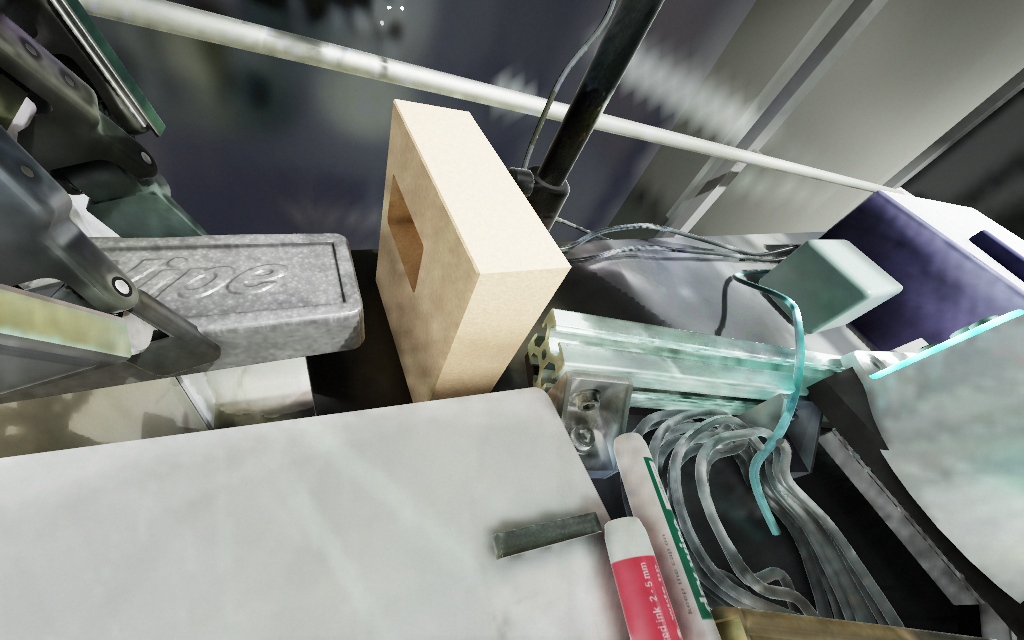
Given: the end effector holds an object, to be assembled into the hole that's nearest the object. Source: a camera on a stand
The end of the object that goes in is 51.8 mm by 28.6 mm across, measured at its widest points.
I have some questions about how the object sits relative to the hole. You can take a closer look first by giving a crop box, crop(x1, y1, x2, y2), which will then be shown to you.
crop(120, 50, 580, 510)
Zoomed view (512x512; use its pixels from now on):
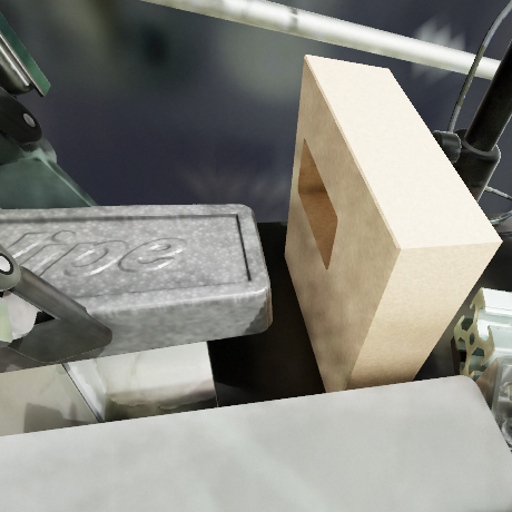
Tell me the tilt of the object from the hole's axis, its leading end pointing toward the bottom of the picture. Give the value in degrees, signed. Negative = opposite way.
0
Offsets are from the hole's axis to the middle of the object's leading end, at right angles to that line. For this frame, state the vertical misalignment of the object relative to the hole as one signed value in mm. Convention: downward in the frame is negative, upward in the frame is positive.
-25.5 mm
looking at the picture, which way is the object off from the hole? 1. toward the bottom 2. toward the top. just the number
1
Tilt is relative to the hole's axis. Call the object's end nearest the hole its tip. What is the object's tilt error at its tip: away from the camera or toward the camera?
The tip is off by 2° toward the camera.
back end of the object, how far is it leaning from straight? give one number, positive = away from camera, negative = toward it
+2°
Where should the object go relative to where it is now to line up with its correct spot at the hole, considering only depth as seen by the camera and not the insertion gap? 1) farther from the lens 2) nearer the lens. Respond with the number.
2
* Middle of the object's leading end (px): (264, 266)
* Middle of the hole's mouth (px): (315, 203)
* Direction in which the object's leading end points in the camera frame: [0.87, -0.13, 0.47]
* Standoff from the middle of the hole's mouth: 20.7 mm
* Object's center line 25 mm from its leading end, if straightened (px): (198, 272)
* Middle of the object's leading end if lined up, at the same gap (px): (262, 203)
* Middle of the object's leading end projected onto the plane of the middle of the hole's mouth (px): (312, 262)
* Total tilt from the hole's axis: 2°
